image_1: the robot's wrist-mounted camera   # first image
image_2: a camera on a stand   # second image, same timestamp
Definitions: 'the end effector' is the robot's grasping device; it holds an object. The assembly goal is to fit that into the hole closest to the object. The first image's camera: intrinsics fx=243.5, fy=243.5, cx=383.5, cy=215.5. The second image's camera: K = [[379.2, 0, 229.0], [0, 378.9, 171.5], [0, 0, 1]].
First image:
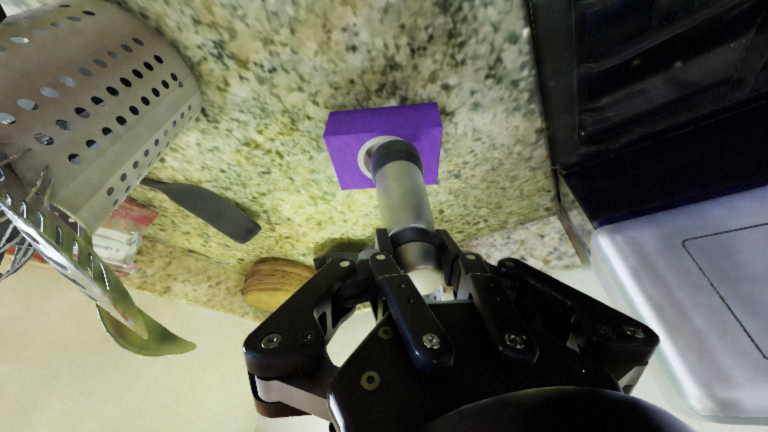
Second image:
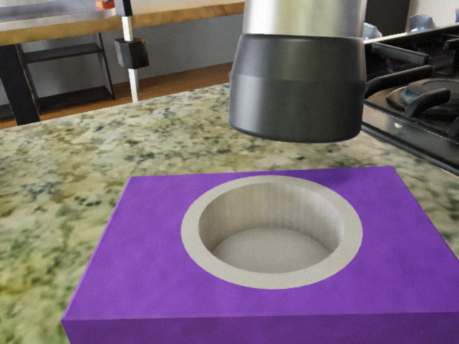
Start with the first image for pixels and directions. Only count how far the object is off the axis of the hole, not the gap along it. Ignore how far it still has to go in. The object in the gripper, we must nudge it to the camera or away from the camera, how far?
Away from the camera, 22.4 mm.

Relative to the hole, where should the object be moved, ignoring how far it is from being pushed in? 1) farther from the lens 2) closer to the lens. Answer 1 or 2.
1

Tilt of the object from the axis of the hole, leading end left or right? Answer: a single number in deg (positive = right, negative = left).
-5

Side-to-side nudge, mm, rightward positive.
-9.0 mm

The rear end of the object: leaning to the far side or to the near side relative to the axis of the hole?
Near side

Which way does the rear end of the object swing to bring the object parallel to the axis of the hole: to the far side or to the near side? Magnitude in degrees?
11° to the far side
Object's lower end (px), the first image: (395, 162)
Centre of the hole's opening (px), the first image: (387, 161)
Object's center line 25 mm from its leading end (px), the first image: (398, 176)
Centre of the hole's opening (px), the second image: (269, 220)
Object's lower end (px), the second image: (291, 127)
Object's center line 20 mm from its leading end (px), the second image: (297, 75)
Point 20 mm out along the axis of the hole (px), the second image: (269, 176)
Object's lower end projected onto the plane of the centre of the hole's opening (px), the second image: (290, 189)
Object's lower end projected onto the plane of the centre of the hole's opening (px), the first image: (395, 145)

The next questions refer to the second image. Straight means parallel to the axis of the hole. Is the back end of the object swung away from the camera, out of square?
Yes

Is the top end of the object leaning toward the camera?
No
